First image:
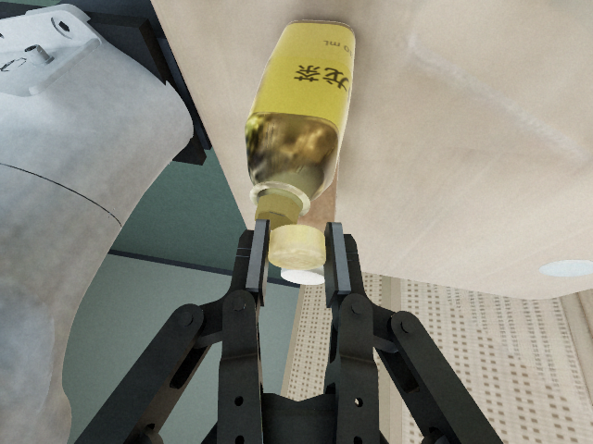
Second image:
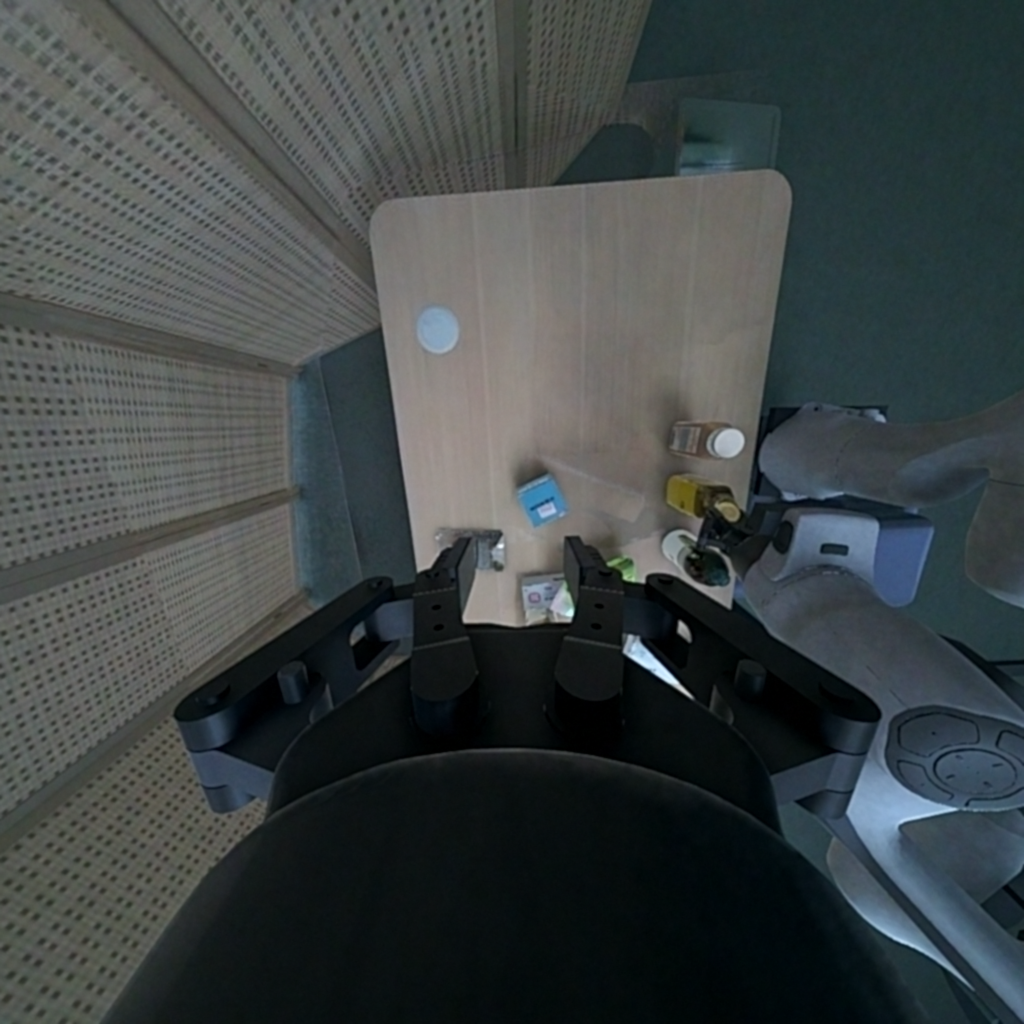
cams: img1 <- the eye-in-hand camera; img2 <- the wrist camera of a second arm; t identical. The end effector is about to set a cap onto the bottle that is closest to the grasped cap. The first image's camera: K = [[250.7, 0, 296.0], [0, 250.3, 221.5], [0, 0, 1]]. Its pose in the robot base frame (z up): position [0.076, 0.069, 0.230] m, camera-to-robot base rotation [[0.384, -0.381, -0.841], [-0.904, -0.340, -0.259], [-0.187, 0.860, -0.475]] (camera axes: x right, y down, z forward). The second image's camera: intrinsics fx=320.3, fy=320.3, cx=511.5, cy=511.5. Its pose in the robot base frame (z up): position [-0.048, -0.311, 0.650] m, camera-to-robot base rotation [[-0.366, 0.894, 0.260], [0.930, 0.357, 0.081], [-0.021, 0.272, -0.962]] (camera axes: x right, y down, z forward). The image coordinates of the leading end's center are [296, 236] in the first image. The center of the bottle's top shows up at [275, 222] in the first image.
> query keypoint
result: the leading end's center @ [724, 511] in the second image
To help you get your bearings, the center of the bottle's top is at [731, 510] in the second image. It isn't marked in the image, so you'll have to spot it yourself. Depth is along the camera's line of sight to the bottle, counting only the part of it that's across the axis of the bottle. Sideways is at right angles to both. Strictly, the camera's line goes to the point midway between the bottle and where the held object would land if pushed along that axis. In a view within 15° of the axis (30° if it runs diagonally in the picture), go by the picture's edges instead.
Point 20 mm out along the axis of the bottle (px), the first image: [266, 255]
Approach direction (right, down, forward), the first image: [0.19, -0.86, 0.47]
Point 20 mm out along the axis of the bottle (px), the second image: [739, 513]
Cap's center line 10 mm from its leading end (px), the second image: [728, 513]
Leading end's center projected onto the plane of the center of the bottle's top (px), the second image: [722, 510]
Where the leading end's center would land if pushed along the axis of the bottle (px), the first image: [299, 225]
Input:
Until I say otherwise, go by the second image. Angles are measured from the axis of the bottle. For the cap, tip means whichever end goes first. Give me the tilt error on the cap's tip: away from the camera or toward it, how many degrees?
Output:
Away from the camera, 8°
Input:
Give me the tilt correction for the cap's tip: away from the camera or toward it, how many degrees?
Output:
Toward the camera, 8°
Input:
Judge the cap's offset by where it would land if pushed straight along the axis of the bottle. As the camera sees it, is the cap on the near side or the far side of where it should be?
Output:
the near side
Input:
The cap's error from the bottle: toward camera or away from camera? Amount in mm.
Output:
Toward camera, 12.3 mm.
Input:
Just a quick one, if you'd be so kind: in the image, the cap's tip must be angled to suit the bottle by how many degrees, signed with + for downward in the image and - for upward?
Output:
+4°
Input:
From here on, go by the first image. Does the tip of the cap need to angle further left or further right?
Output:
Further right
